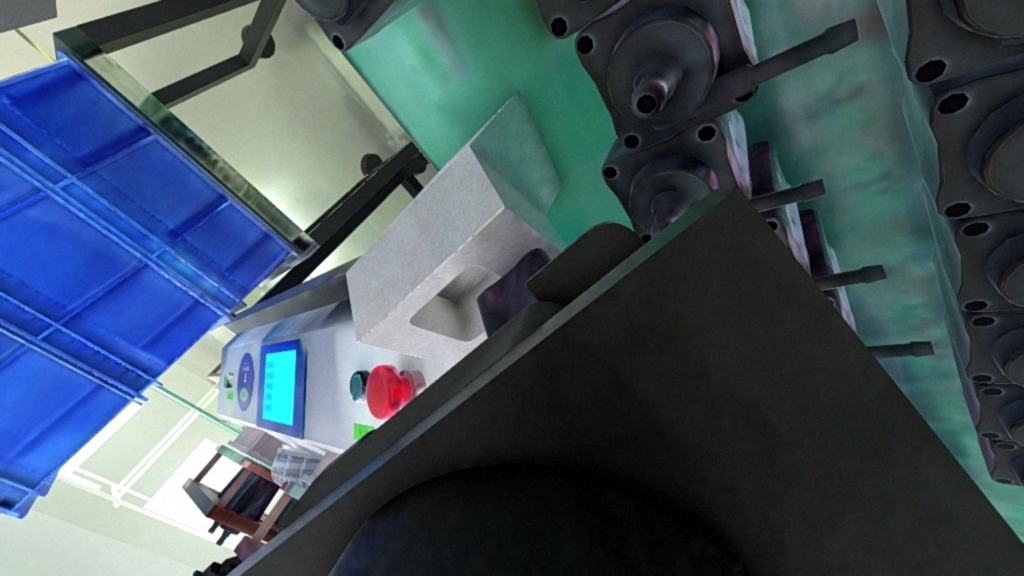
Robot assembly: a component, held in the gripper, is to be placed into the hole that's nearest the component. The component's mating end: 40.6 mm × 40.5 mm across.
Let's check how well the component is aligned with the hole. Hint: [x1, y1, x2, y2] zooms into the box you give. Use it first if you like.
[370, 110, 750, 490]
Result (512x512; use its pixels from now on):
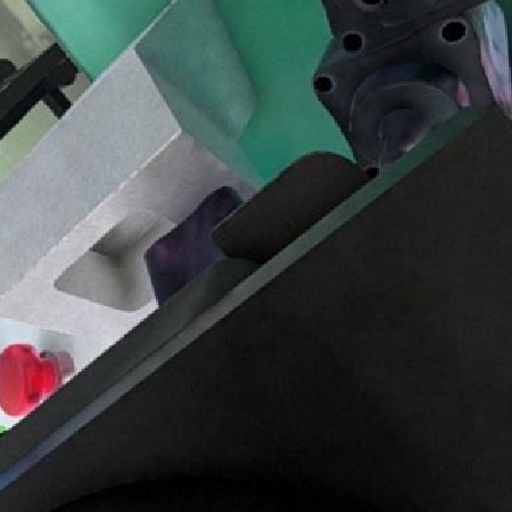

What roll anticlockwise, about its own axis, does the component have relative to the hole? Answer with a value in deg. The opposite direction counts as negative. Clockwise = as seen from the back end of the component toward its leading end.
-1

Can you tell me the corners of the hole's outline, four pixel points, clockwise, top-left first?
(46, 287), (139, 203), (216, 247), (133, 314)

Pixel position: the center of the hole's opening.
(136, 266)

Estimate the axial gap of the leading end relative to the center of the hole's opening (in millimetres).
6 mm

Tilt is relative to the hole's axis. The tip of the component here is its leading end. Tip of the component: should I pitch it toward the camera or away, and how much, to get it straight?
Toward, 5°

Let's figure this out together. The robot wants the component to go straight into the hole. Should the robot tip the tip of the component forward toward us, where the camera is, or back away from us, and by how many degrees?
Forward toward us, 5 degrees.

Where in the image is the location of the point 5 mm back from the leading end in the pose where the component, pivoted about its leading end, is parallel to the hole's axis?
(219, 252)

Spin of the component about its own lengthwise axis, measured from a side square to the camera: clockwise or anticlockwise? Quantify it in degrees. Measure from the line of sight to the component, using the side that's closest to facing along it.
Anticlockwise, 19°

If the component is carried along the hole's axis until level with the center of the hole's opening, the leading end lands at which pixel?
(206, 228)

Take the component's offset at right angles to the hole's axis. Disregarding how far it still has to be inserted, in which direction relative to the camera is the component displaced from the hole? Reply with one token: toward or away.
toward

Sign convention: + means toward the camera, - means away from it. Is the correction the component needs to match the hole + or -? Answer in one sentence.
The correction is -.

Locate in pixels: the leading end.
(213, 241)

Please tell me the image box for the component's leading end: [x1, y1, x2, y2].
[136, 179, 282, 292]

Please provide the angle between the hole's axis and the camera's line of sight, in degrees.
55°

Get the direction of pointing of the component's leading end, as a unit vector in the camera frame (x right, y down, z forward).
[-0.33, -0.68, 0.65]

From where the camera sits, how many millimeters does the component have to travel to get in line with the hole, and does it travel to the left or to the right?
28 mm, to the left

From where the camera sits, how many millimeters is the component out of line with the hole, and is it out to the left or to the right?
28 mm, to the right

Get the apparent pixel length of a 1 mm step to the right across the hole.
2.9

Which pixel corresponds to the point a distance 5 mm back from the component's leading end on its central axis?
(218, 251)
